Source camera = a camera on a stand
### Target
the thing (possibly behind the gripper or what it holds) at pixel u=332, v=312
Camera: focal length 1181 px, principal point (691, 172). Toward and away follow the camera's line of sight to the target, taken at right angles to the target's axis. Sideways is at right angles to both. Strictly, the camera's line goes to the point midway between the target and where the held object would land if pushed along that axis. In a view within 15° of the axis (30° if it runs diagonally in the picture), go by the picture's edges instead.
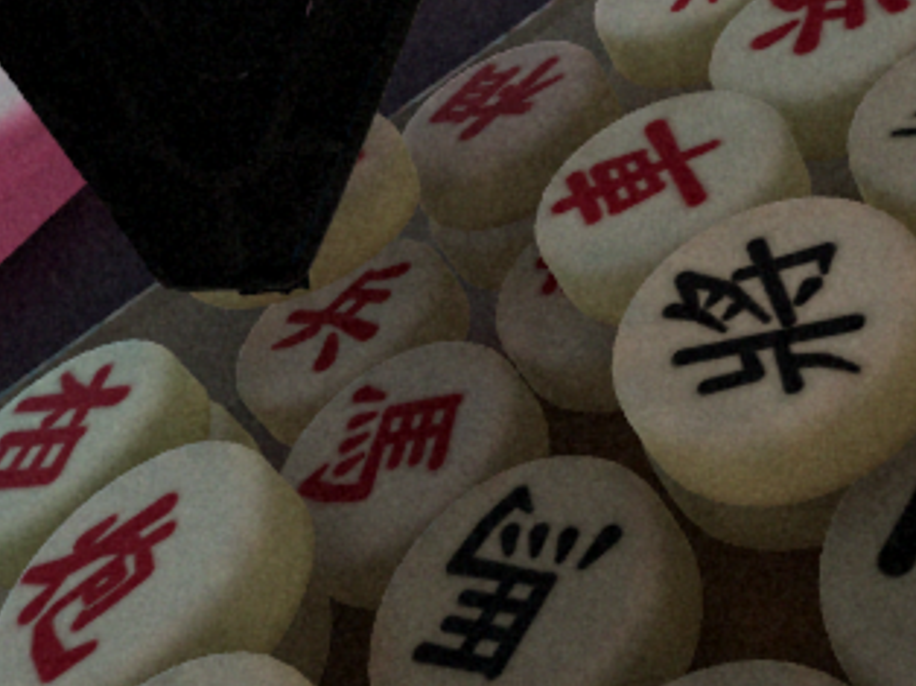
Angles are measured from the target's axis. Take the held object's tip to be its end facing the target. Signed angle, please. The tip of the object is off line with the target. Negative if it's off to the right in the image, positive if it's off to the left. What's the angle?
9°
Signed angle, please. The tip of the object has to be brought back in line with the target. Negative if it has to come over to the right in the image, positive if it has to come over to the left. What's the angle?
-9°
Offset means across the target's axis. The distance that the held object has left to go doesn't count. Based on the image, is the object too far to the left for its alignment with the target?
No
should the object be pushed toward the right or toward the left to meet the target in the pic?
toward the left
